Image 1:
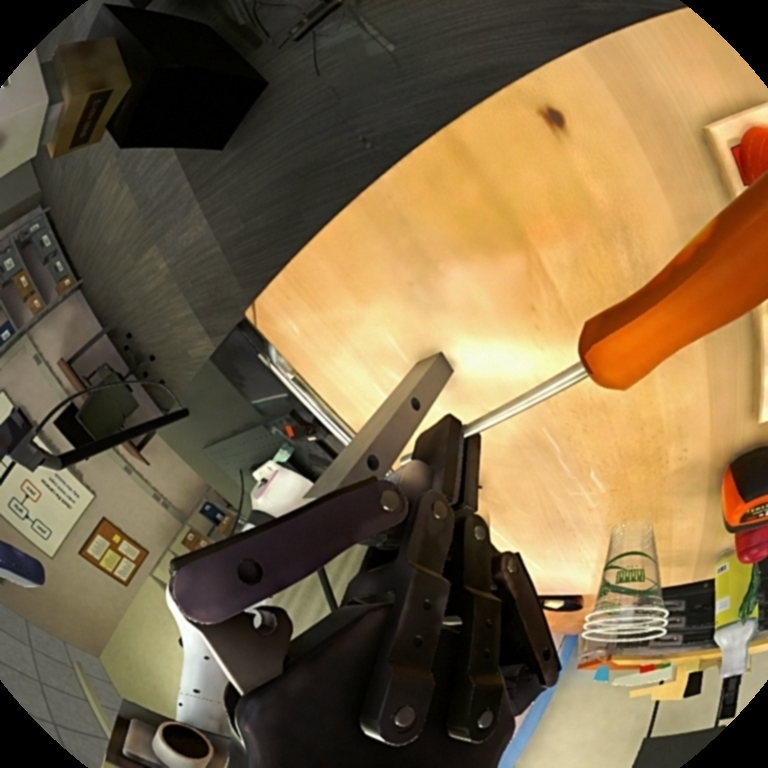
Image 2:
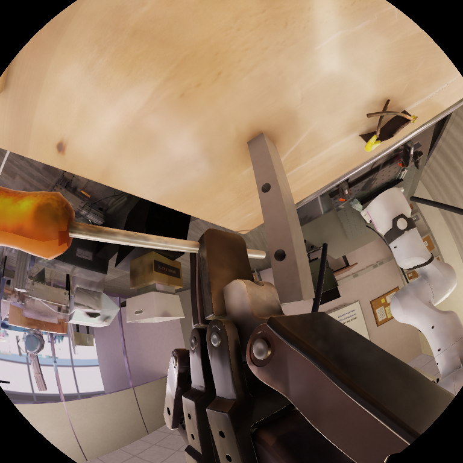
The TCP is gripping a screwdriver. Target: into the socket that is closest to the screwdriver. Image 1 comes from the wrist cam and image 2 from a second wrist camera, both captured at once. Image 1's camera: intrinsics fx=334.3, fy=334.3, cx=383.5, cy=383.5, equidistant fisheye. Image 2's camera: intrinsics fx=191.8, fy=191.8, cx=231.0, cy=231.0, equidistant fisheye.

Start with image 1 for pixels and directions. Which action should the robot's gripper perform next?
Swing the screwdriver's back end 11° down in the image and 7° away from the camera, pivoting on its leading end. Shift the screwdriver 2.1 mm up in the image and 1.7 mm away from the camera. Then push it straight in.
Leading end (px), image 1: (403, 461)
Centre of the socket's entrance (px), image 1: (373, 462)
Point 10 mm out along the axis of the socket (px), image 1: (386, 460)
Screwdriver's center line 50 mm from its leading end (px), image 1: (486, 418)
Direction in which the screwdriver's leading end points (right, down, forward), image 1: [-0.54, 0.46, 0.70]
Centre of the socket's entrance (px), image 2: (279, 255)
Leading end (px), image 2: (263, 254)
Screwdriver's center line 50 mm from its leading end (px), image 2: (174, 245)
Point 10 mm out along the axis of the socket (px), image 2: (272, 253)
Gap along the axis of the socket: 22.3 mm
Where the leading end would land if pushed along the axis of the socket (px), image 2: (281, 258)
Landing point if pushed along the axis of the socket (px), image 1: (371, 467)
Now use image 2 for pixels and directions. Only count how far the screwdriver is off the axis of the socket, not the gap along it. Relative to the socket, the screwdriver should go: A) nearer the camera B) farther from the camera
B
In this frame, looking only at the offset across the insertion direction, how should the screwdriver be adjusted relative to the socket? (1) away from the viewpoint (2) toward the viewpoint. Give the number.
1
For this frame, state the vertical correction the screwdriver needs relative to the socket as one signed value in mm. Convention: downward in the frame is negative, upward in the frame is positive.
+2.0 mm
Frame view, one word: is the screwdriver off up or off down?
down
